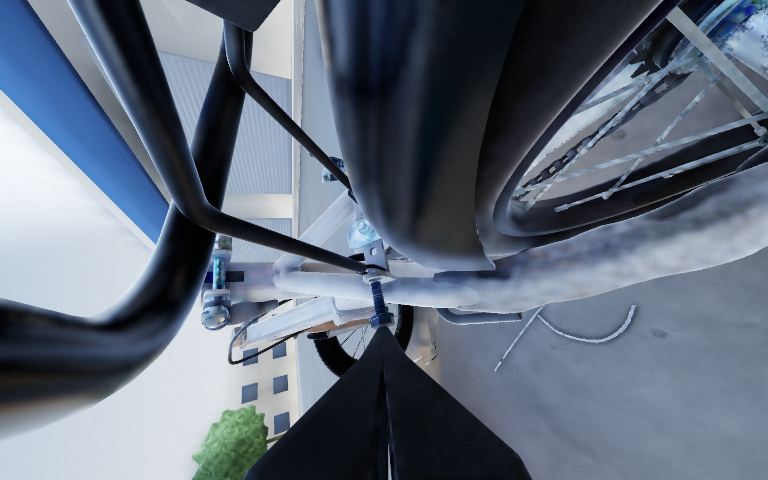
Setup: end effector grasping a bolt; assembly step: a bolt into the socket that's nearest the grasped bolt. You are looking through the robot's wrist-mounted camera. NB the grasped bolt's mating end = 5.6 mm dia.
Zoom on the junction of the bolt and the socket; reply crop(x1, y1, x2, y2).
crop(320, 250, 420, 350)
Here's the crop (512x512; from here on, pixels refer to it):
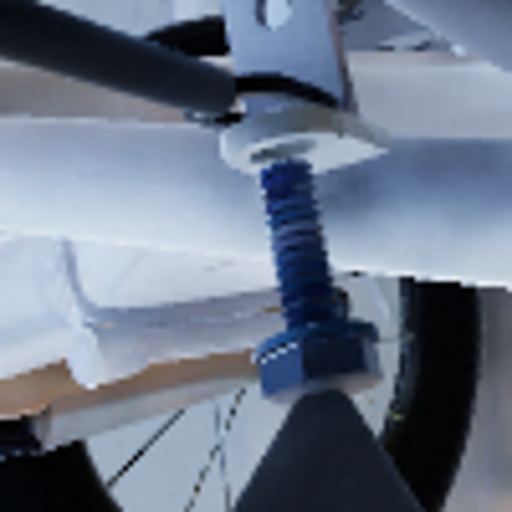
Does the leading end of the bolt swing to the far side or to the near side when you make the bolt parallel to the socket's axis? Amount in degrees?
near side, 8°
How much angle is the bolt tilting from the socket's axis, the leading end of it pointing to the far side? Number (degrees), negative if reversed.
8
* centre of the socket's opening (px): (283, 151)
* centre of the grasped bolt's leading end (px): (284, 171)
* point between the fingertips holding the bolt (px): (326, 451)
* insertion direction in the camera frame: [-0.21, -0.89, 0.41]
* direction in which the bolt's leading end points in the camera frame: [-0.19, -0.83, 0.53]
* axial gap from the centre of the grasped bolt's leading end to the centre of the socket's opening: 2 mm
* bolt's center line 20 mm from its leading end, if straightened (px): (325, 375)
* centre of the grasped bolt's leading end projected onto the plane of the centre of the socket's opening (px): (280, 150)
